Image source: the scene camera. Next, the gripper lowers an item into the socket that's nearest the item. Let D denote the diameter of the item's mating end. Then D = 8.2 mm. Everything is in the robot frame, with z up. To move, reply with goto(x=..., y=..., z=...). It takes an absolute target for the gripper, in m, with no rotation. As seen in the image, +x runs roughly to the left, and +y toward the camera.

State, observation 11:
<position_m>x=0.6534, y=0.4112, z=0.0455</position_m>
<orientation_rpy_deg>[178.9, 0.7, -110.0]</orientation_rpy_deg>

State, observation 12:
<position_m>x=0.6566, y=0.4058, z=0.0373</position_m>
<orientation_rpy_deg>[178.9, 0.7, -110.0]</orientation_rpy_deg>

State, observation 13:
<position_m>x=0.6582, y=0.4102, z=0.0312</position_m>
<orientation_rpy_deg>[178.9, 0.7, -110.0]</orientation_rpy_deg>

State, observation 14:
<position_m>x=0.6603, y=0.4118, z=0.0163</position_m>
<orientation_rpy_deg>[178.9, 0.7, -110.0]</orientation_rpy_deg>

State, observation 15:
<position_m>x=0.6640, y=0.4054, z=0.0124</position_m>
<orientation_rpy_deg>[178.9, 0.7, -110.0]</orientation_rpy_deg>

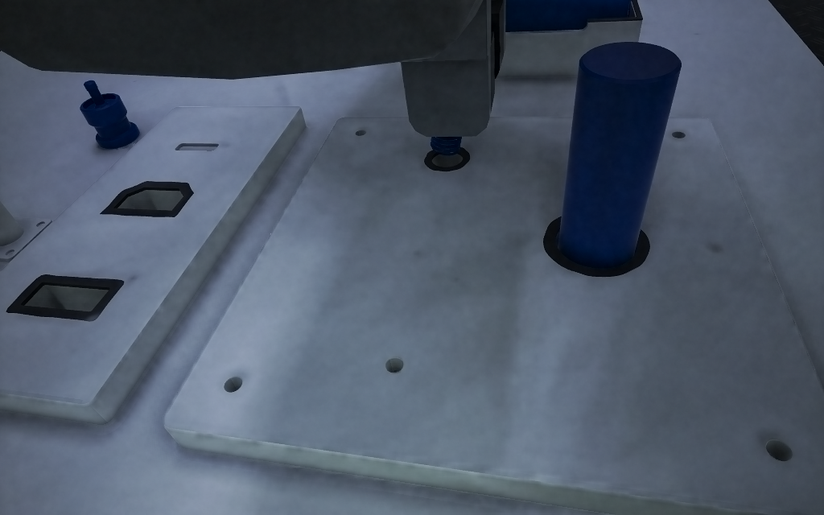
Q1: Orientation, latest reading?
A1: [178.9, 0.7, -110.0]
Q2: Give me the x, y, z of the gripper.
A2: x=0.6640, y=0.4054, z=0.0124
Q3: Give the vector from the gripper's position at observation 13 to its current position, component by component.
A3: x=0.0058, y=-0.0048, z=-0.0188
